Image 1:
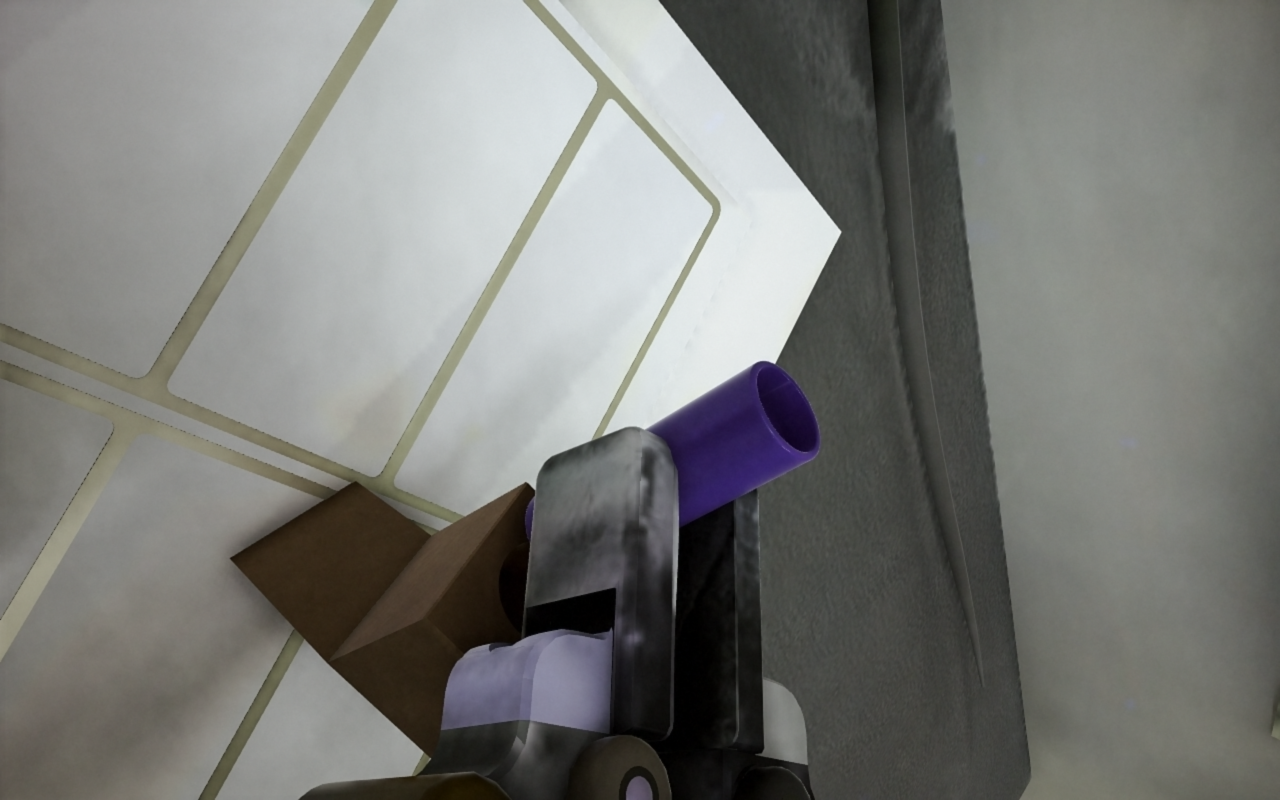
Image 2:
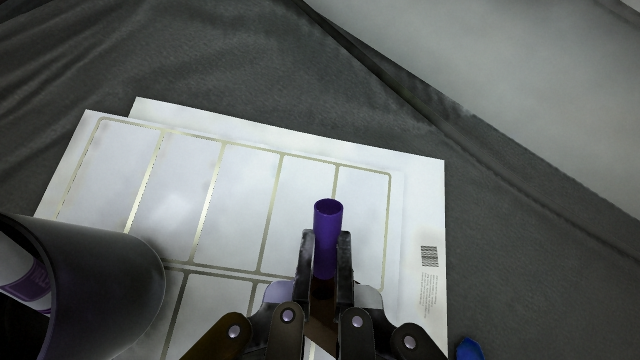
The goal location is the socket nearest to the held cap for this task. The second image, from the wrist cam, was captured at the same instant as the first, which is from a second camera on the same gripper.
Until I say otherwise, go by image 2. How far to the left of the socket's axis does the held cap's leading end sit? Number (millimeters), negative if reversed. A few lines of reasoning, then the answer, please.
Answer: Leading end at [324, 269], socket at [322, 286]
Gap along the axis ≈ 3.8 mm
Pushed straight in, it lands at [324, 273]
Its miss has a component of 1.7 px right
Scale that way ≈ 1.77 px/mm
Offset = 1.7 / 1.77 = 1.0 mm
=> -1.0

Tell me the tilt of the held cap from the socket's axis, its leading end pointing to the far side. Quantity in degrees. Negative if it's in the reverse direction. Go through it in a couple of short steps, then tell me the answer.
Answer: If it were straight, the held cap would be seen about 35° from end-on
It's seen about 40° from end-on
Its rear end leans 40 - 35 = 5° to the far side, so its leading end points to the near side
=> -5

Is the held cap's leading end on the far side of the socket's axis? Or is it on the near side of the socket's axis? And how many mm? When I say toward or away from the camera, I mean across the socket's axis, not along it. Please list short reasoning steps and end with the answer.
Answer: Image 2: leading end at [324, 269], socket at [322, 286]
Image 1: leading end at [561, 534], socket at [542, 591]
Let g be the gap along the axis, d the offset away from image 2's camera, and s the offset to the right in image 2
s ≈ 0.9 mm
In image 2 it looks 8.9 mm out along the axis: 0.52 g + 0.85 d = 8.9
In image 1 it looks -6.9 mm across the axis (down is positive): -0.9 d + 0.44 s = -6.9
Solving: g = 3.9 mm, d = 8.1 mm
=> 8.1 mm to the far side

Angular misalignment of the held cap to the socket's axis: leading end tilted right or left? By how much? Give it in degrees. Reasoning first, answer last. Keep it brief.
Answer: Leading end at [324, 269]
30 mm back along its center line: [327, 228]
If it were straight, that would be at [322, 232]
The difference has a component of 4.4 px right
At about 1.98 px/mm, that's 4.4 / 1.98 = 2.2 mm
Its rear end leans asin(2.2 / 30) = 4° that way, so its leading end points left
=> 4 degrees left
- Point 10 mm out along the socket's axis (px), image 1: [583, 574]
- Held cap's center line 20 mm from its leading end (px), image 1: [653, 483]
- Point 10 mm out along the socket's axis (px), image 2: [322, 275]
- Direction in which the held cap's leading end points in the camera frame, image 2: [-0.04, 0.86, 0.51]
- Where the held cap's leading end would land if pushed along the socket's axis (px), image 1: [546, 541]

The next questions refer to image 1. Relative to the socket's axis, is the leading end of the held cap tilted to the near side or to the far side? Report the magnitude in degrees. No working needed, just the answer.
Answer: 6 degrees to the near side

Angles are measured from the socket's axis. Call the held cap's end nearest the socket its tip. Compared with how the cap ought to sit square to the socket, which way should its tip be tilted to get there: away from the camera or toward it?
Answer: Away from the camera
